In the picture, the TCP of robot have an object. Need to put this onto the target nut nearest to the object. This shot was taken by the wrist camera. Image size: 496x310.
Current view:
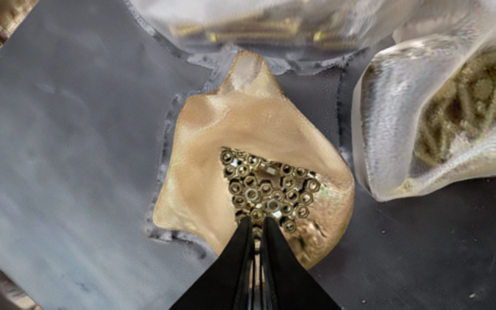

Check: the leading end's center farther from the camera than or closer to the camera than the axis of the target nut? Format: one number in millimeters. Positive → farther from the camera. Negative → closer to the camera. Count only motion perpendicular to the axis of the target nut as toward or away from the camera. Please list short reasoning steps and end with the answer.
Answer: Leading end at [256, 242], target nut at [257, 215]
Gap along the axis ≈ 34.7 mm
Pushed straight on, it lands at [257, 219]
Its miss has a component of 3.7 px farther from the camera
Scale that way ≈ 1.61 px/mm
Offset = 3.7 / 1.61 = 2.3 mm
Answer: 2.3
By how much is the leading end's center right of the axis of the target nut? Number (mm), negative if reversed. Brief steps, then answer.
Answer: Leading end at [256, 242], target nut at [257, 215]
Gap along the axis ≈ 34.7 mm
Pushed straight on, it lands at [257, 219]
Its miss has a component of 0.0 px left
Scale that way ≈ 1.62 px/mm
Offset = 0.0 / 1.62 = 0.0 mm
Answer: 0.0
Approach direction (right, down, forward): [0.05, -0.01, 1.00]
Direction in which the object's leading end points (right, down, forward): [0.04, 0.04, 1.00]
